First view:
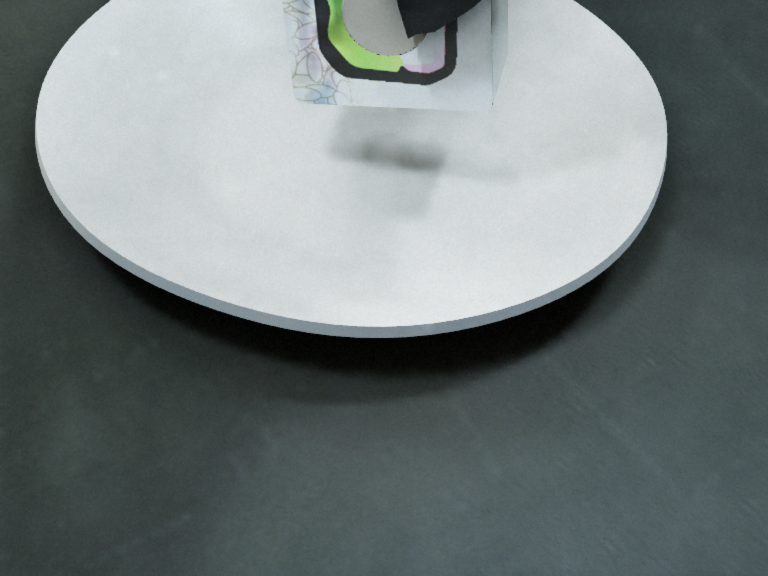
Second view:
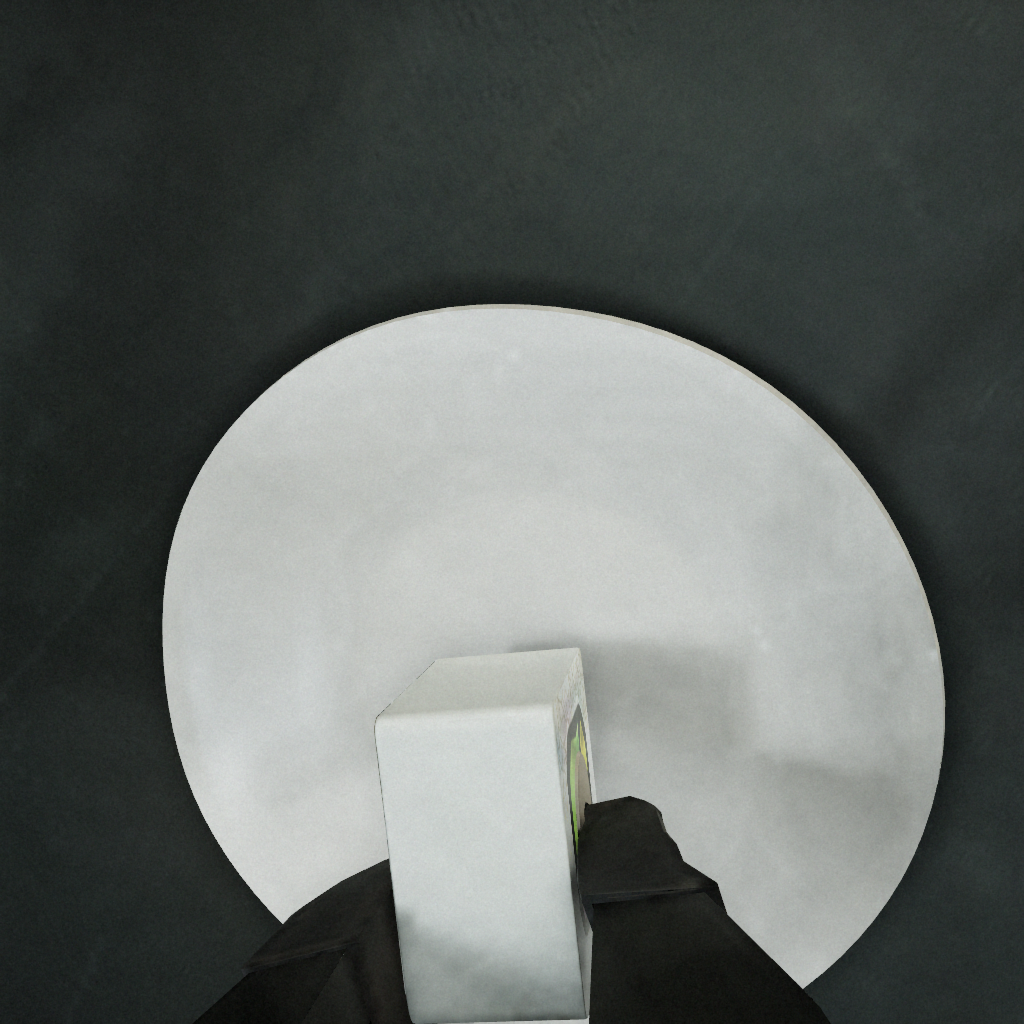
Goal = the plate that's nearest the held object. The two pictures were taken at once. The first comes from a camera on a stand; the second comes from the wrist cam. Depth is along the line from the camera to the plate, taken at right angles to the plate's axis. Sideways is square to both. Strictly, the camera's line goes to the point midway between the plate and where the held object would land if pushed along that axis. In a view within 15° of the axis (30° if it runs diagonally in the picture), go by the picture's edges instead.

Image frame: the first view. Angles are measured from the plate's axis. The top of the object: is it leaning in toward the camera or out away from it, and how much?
Out away from the camera, 8 degrees
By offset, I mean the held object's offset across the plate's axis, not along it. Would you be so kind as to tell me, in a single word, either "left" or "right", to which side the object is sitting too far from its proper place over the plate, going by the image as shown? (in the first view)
right
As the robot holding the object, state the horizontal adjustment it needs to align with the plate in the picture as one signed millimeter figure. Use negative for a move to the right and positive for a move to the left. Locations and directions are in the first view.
+8.7 mm
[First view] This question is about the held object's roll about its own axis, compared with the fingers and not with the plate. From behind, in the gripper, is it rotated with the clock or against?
with
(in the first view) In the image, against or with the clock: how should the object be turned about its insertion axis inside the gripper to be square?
against the clock
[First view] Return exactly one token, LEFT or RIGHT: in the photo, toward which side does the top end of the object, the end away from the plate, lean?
LEFT
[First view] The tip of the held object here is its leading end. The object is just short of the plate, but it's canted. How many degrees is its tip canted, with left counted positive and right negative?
-8°
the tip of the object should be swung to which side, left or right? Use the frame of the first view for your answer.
left
